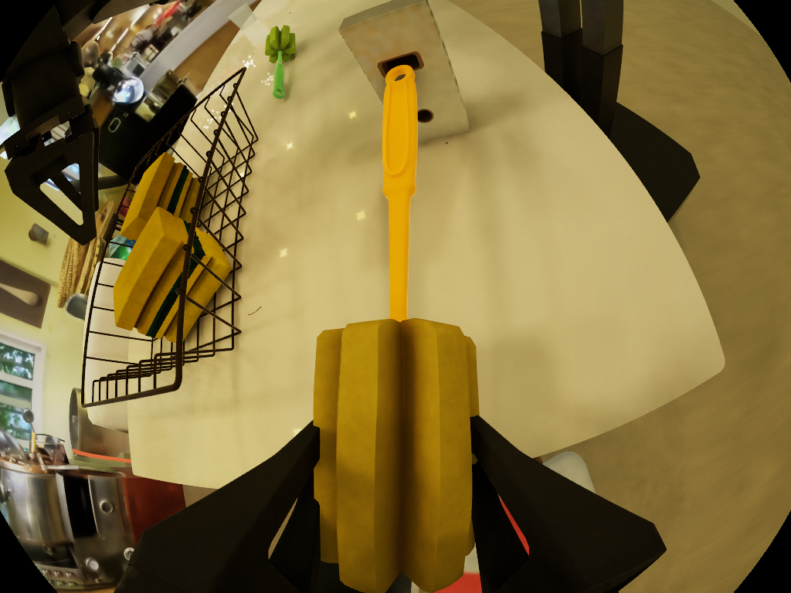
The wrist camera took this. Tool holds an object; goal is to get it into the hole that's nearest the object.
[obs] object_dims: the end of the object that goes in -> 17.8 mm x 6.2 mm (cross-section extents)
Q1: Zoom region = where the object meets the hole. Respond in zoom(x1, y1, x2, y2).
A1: zoom(340, 30, 450, 140)
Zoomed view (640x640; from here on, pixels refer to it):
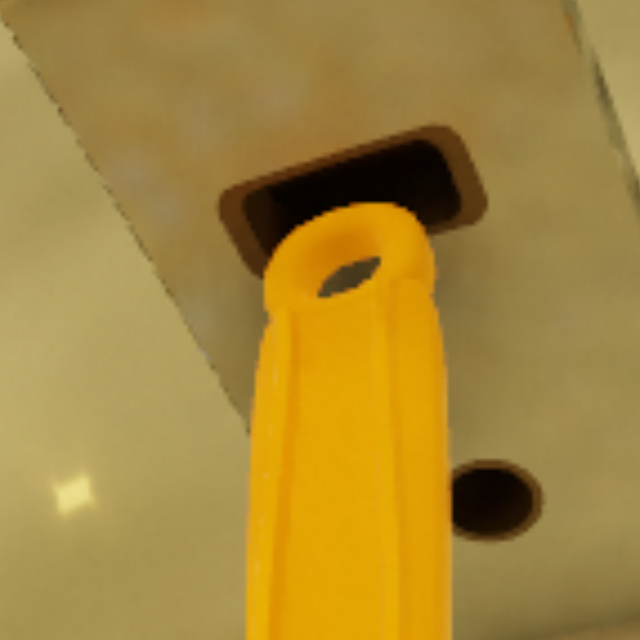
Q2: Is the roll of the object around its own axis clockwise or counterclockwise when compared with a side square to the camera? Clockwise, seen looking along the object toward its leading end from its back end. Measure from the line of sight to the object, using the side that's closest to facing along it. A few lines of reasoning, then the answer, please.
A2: Across its leading end, its midline runs from (307, 238) to (391, 212)
Square to the camera, that would run from (303, 224) to (394, 225)
So it's rolled about 22° counterclockwise
So: counterclockwise
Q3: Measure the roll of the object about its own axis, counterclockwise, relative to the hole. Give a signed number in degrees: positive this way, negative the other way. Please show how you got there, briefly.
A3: Across its leading end, its midline runs from (307, 238) to (391, 212)
Matched to the hole, that would run from (307, 238) to (391, 212)
So it's rolled about 0°
So: 0
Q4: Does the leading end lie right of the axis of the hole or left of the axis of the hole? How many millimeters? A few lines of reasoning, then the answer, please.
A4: Leading end at (349, 224), hole at (352, 204)
Gap along the axis ≈ 1.4 mm
Pushed straight in, it lands at (349, 219)
Its miss has a component of 2.4 px left
Scale that way ≈ 9.22 px/mm
Offset = 2.4 / 9.22 = 0.3 mm
So: left, 0.3 mm
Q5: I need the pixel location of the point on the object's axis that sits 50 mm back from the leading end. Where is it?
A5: (347, 486)
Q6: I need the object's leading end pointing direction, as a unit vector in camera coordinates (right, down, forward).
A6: [0.01, -0.95, 0.31]
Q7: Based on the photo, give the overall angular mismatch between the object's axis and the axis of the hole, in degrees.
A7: 0°
